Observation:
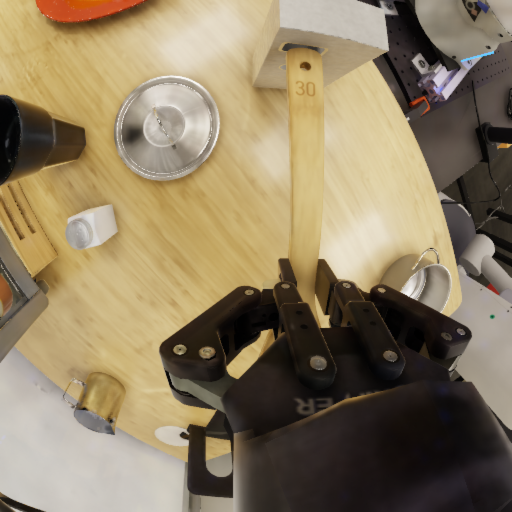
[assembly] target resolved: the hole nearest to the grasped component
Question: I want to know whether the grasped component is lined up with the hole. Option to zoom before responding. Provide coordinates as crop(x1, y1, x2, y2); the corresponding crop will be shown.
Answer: crop(220, 10, 380, 170)
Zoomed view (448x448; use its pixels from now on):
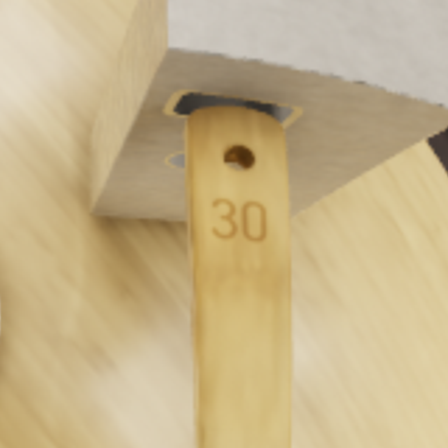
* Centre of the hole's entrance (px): (233, 109)
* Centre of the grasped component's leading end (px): (232, 112)
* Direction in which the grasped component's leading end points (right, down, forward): [0.01, -0.98, -0.22]
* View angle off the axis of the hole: 65°
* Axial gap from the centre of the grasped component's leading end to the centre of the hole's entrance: 3 mm
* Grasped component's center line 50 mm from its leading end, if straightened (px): (234, 291)
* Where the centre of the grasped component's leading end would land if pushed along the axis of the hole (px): (232, 104)
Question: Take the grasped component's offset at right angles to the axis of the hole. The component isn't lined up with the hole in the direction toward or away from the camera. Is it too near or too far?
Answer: Too near
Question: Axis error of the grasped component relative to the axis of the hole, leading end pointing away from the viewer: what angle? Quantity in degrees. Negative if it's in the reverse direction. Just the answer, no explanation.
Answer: 8
